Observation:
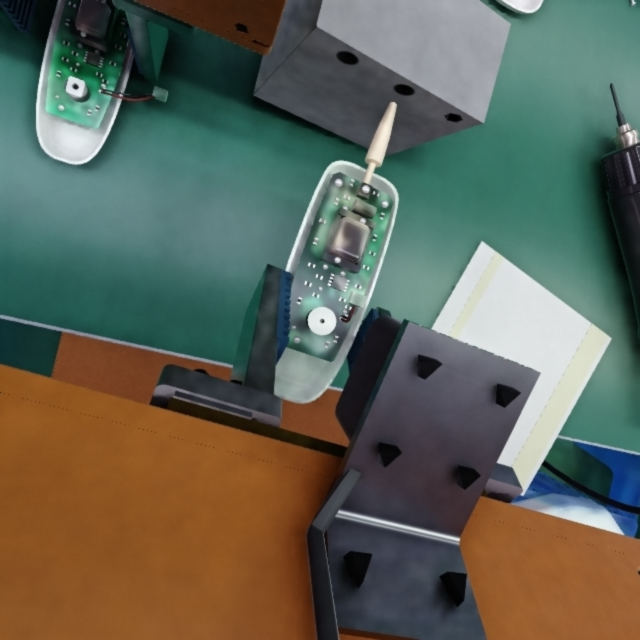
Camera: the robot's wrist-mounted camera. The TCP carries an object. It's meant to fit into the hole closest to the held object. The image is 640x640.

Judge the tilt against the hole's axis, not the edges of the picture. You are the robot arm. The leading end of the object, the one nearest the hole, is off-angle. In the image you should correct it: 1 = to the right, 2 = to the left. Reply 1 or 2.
2

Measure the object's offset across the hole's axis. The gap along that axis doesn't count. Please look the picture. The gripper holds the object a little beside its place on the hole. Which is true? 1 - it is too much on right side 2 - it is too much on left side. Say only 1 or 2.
2

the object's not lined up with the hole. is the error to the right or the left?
to the left

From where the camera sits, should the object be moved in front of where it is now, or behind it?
behind

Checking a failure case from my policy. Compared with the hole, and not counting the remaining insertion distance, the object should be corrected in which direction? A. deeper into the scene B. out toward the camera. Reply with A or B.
A

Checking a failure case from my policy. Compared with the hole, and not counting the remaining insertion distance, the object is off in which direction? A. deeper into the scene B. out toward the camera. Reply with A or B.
B

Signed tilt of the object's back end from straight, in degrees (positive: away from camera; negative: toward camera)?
-5°

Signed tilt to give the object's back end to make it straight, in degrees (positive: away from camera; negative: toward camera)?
+5°

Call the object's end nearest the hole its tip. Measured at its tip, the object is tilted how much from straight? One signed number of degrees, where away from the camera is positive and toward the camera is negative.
+5°
